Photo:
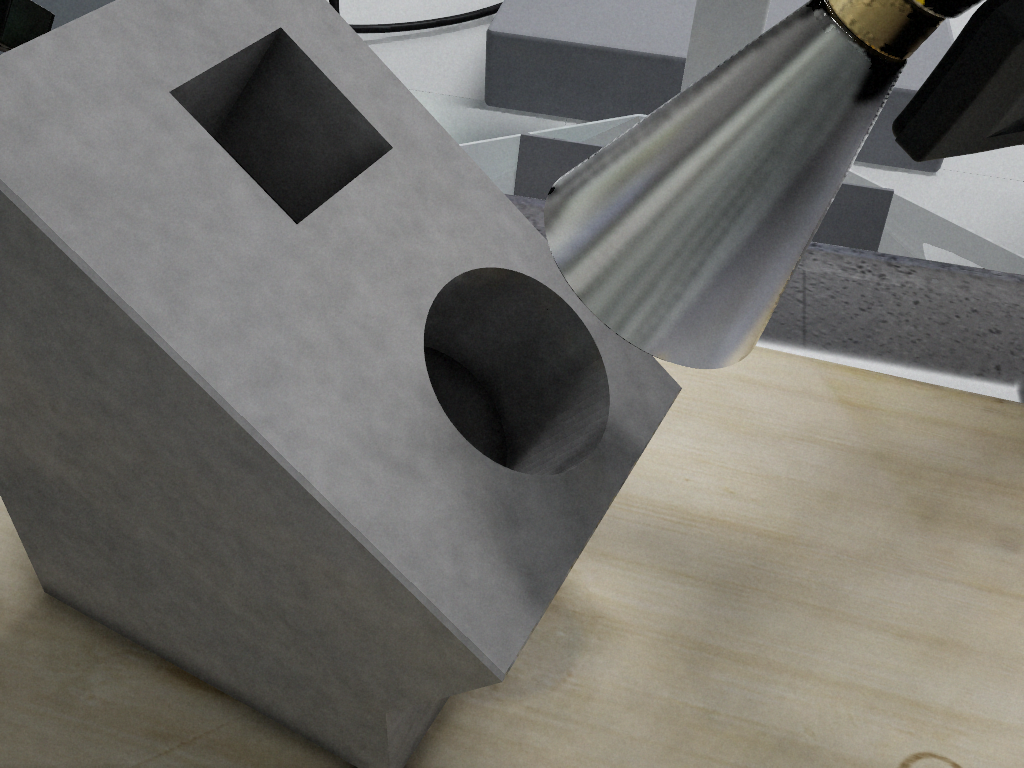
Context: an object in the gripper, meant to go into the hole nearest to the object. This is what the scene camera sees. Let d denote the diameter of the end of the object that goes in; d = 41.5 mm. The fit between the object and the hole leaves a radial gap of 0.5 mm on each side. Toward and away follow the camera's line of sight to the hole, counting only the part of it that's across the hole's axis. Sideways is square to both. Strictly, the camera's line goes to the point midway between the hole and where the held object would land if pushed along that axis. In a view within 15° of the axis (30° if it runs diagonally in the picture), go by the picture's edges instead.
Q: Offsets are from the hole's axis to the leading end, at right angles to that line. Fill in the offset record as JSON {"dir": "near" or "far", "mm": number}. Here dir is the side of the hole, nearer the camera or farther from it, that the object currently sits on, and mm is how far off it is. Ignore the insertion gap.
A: {"dir": "far", "mm": 1.1}

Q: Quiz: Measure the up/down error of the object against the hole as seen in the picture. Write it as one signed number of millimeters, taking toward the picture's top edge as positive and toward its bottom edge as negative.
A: +1.9 mm

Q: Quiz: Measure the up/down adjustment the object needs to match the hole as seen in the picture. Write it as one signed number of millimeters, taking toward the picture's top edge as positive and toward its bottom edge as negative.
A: -1.9 mm

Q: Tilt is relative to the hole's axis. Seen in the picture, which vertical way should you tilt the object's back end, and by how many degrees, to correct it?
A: Down, 12°
